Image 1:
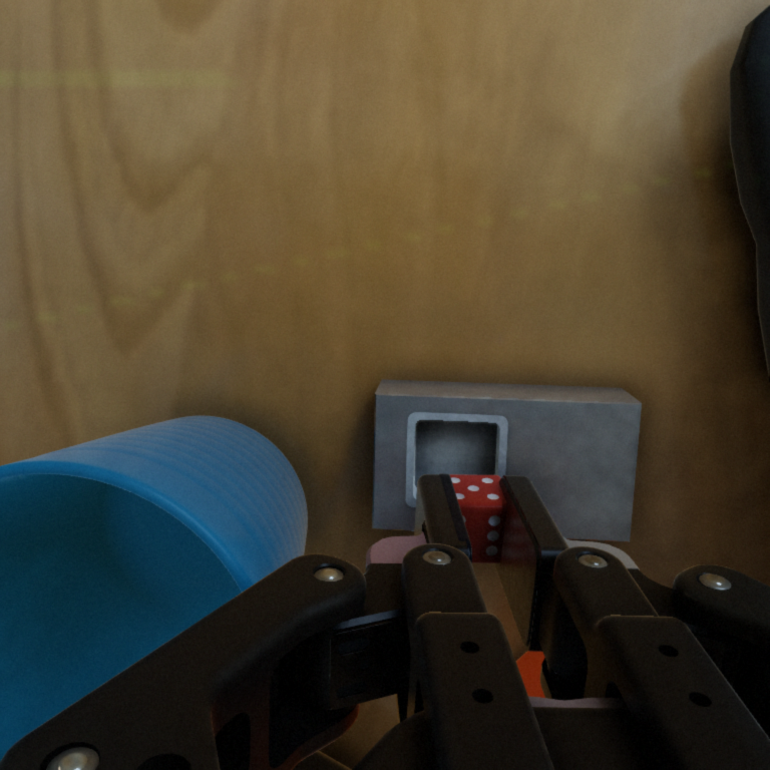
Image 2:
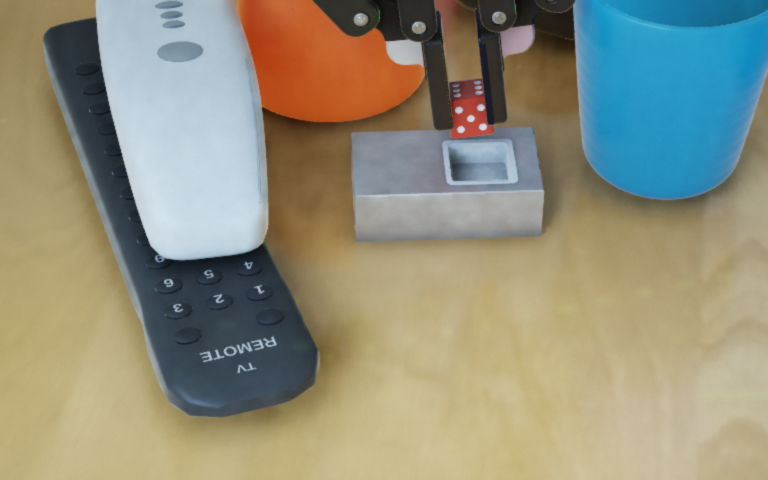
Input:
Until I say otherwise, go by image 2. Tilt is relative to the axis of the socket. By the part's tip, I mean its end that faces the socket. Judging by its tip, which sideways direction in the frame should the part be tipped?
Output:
Left

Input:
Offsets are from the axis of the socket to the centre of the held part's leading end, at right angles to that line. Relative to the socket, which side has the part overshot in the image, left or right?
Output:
Left

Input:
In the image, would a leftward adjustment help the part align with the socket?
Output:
No

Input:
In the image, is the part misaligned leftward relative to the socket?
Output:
Yes

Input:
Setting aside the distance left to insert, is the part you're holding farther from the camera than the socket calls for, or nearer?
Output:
Farther

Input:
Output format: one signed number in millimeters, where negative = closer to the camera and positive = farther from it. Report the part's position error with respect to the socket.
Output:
6.4

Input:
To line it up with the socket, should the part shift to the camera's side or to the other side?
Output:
the camera's side

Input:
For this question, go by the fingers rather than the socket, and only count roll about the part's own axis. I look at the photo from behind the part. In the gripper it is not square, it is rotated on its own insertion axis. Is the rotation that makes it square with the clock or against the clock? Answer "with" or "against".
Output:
with

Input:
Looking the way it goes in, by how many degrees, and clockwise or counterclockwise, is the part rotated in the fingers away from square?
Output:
It's rotated 2° counterclockwise away from square.

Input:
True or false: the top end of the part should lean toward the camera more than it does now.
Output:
True

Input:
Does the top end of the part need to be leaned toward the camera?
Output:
Yes

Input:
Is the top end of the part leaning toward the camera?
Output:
No
